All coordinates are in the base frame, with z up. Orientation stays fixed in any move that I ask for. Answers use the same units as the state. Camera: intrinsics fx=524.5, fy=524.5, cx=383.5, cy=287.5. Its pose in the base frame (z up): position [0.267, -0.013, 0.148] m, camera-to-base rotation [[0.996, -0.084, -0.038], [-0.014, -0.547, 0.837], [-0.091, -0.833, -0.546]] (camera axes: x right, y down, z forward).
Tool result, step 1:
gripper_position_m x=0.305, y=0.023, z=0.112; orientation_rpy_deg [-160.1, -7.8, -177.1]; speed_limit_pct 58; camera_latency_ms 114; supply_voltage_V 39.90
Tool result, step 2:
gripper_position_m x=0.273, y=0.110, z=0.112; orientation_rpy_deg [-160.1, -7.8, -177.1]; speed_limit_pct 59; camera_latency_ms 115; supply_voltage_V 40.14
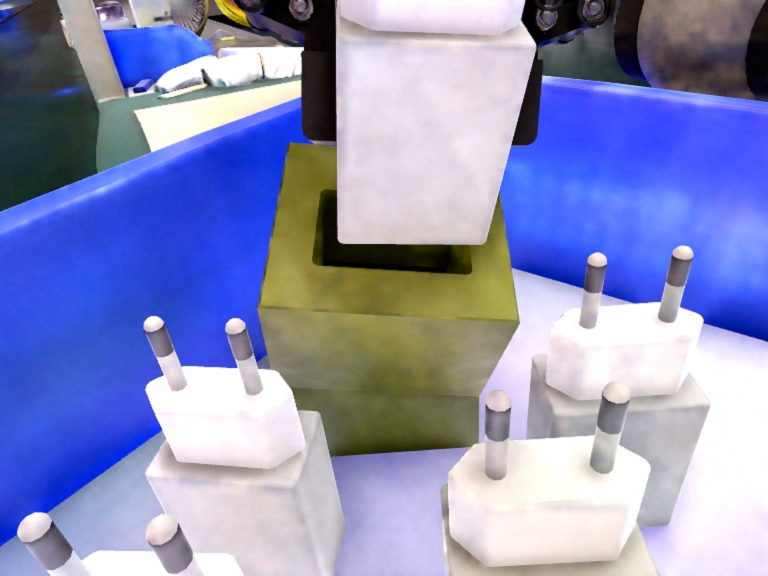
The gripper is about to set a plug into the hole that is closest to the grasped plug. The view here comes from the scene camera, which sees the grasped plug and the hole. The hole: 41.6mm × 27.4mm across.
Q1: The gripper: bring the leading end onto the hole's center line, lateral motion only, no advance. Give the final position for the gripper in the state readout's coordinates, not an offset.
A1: x=0.270, y=0.111, z=0.113

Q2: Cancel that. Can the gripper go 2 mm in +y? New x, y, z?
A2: x=0.273, y=0.112, z=0.112
